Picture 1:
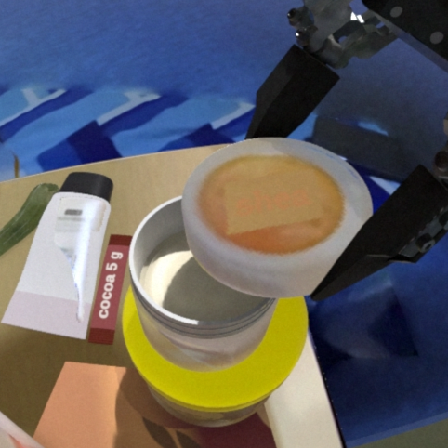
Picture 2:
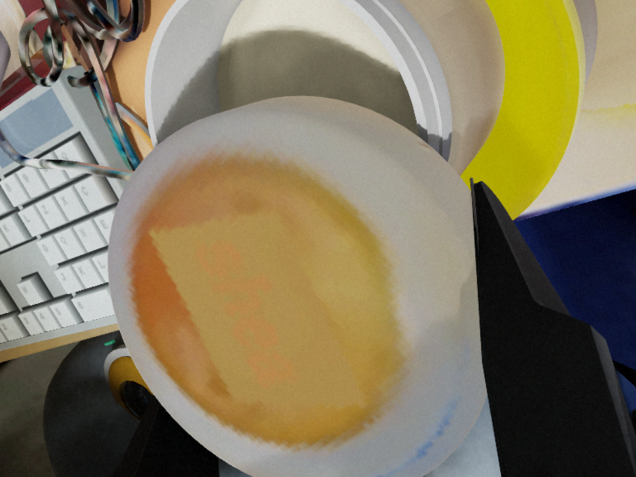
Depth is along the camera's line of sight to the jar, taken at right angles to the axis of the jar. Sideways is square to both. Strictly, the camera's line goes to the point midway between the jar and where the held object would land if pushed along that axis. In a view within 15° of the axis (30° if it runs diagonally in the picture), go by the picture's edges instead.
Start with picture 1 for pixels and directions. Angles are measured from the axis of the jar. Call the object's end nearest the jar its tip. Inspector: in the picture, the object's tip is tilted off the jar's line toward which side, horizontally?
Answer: Right

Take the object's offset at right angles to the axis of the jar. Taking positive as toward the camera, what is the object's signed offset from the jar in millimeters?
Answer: -11.1 mm

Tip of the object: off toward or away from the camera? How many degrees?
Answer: Toward, 5°

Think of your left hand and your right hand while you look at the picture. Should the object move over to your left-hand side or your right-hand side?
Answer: It should move over to the left-hand side.

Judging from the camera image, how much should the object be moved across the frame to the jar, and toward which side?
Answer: 24.0 mm toward the left

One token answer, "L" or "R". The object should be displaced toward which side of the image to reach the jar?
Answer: L
